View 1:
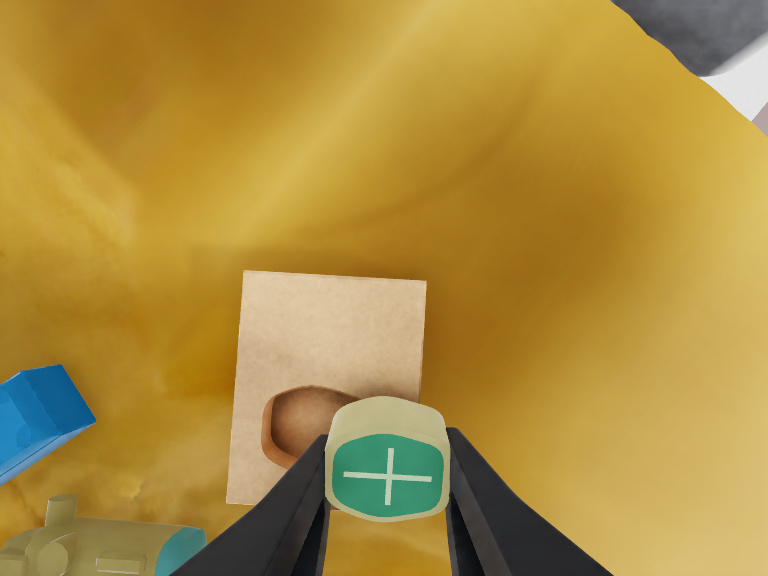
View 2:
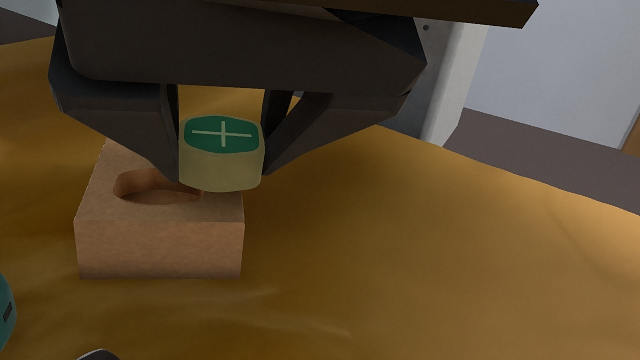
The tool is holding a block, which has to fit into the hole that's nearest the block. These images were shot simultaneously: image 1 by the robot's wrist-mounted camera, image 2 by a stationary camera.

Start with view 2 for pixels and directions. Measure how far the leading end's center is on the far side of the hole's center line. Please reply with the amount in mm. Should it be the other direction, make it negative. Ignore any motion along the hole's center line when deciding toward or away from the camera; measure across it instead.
0.4

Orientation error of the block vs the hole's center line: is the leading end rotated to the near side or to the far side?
far side

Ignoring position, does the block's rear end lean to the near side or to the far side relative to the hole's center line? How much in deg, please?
near side, 12°
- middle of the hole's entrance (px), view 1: [315, 430]
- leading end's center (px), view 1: [387, 440]
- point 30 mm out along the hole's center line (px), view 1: [290, 471]
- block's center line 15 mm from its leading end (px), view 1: [387, 473]
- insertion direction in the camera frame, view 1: [0.01, 0.05, 1.00]
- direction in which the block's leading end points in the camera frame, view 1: [0.01, -0.15, 0.99]
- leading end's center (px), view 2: [218, 168]
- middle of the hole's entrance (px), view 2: [159, 185]
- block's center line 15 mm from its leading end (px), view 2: [221, 136]
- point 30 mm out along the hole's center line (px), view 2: [159, 108]
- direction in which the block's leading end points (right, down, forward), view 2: [-0.20, 0.73, 0.65]
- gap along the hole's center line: 7.5 mm
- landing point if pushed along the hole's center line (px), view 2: [217, 186]
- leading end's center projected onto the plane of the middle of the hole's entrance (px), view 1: [387, 431]
